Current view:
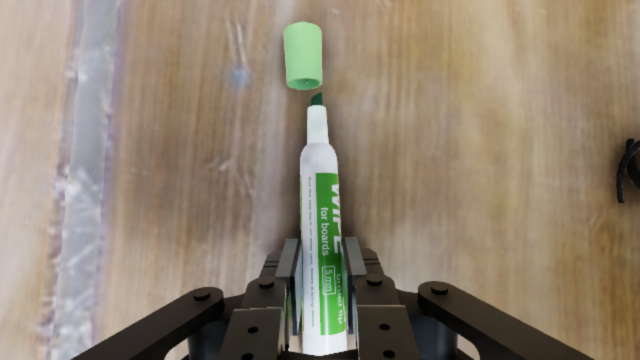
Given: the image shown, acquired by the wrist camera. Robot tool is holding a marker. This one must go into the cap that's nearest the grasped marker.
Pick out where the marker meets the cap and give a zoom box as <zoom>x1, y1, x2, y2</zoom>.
<zoom>270, 60, 380, 170</zoom>
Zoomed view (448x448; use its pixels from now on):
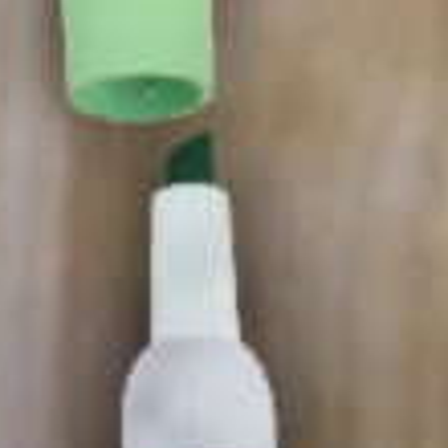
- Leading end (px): (196, 133)
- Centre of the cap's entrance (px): (141, 97)
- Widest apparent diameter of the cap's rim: 124 px
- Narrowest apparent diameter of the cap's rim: 44 px
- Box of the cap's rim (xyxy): [79, 74, 202, 119]
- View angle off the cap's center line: 70 degrees
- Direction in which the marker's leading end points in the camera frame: [-0.03, -0.99, 0.10]
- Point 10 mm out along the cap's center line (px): (145, 188)
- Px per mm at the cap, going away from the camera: 3.3
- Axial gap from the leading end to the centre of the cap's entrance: 4.4 mm
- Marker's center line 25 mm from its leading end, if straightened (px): (207, 362)
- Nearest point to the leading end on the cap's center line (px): (143, 137)
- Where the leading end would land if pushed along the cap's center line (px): (194, 93)
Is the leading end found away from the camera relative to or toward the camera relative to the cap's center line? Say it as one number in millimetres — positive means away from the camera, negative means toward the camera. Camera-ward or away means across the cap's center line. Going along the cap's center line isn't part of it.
-0.7
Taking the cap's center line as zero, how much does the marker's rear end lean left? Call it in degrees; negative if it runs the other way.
1
